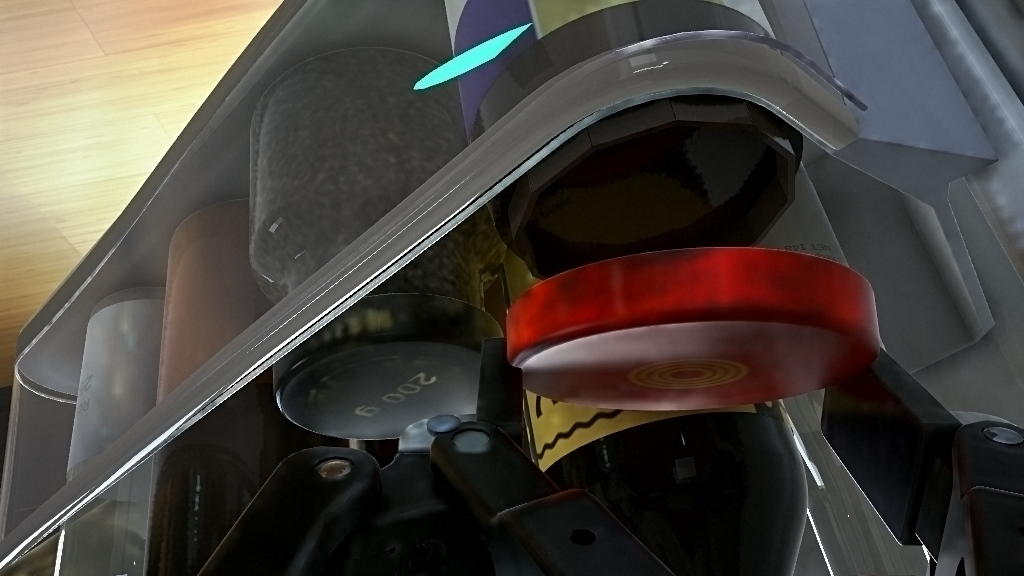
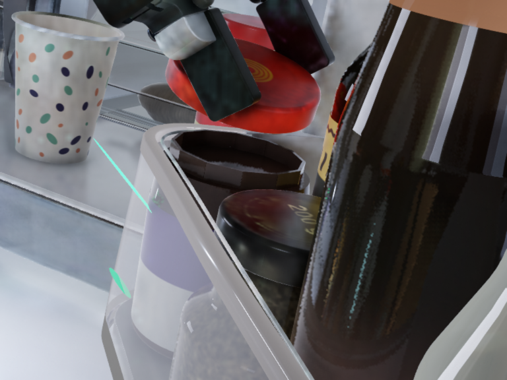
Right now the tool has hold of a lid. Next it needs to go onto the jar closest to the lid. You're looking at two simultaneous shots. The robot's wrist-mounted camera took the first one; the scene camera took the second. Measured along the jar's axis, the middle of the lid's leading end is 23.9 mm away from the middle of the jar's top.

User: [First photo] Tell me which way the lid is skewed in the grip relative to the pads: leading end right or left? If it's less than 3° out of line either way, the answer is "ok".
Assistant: ok
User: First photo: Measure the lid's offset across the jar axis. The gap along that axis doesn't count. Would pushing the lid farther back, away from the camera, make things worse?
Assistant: No
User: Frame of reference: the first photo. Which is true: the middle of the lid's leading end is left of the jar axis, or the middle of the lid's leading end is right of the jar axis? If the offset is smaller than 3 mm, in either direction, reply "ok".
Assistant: ok
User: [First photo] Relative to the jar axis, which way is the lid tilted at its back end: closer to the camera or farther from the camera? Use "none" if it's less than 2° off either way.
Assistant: farther
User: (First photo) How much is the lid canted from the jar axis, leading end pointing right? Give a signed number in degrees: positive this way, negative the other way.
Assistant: 12
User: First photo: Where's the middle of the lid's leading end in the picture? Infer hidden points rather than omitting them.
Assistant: [682, 315]
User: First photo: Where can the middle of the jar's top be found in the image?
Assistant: [656, 221]
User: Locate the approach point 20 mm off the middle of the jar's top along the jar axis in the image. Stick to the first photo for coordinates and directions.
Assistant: [682, 307]
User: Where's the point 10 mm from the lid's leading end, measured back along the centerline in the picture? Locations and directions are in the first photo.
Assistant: [687, 369]
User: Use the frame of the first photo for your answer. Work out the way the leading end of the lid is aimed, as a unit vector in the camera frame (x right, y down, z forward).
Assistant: [0.00, -0.94, 0.35]
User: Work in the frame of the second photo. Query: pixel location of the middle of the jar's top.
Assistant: [239, 149]
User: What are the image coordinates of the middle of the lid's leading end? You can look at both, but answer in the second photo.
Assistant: [240, 92]
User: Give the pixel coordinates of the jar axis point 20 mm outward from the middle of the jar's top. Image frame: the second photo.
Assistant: [249, 104]
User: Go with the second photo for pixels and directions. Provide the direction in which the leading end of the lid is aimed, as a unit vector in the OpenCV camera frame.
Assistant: [-0.29, 0.81, 0.51]
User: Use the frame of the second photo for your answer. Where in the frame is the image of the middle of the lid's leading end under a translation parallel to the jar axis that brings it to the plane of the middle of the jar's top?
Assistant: [229, 147]
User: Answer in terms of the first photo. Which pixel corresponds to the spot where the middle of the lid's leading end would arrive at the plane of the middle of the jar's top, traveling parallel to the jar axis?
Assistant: [650, 210]
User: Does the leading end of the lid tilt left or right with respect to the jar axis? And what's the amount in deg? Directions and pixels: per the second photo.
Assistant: left, 6°
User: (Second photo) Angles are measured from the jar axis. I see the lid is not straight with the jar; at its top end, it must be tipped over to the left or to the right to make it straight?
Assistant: It must be tipped to the left.
